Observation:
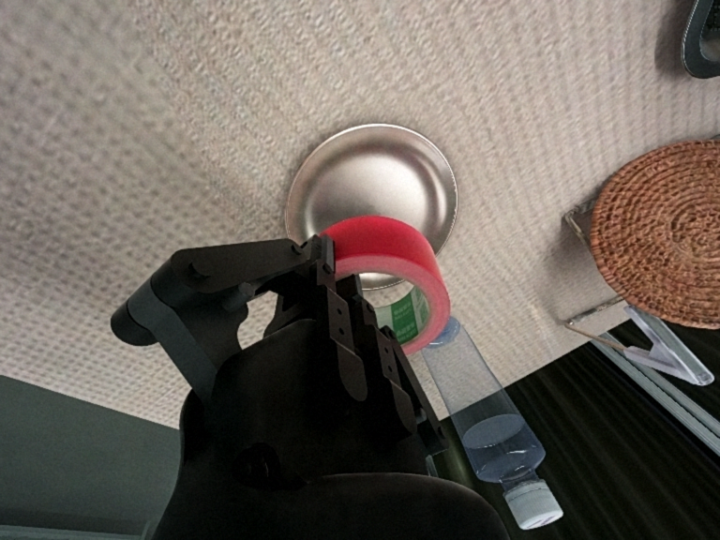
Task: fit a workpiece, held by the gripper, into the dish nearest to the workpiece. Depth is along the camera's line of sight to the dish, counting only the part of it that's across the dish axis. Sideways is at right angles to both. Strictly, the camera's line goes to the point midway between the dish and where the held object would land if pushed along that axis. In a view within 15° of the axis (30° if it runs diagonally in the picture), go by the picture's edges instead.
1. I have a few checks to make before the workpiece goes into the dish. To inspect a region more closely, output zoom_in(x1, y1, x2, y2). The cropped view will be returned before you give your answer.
zoom_in(220, 30, 600, 410)
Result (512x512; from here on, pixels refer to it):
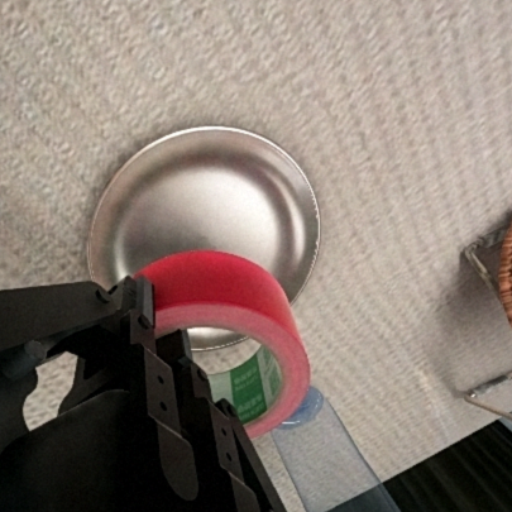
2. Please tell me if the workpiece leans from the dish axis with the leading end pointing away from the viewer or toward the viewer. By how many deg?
1° toward
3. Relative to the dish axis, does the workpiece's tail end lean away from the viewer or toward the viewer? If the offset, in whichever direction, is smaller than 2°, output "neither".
neither
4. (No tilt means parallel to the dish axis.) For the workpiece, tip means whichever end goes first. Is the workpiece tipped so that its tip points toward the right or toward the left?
Its tip points toward the right.
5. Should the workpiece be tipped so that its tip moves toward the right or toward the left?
Its tip should move toward the left.
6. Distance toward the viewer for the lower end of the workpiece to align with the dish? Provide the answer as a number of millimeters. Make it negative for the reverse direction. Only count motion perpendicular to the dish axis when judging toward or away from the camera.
26.8
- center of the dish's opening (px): [208, 259]
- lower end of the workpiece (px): [202, 330]
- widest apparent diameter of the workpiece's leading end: 176 px
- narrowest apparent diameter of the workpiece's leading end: 138 px
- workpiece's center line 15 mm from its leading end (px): [202, 347]
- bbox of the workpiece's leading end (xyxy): [114, 250, 290, 388]
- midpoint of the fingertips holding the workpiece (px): [147, 314]
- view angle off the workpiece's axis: 40°
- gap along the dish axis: 26.8 mm
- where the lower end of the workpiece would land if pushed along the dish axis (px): [194, 306]
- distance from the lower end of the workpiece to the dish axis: 33.0 mm
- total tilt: 11°
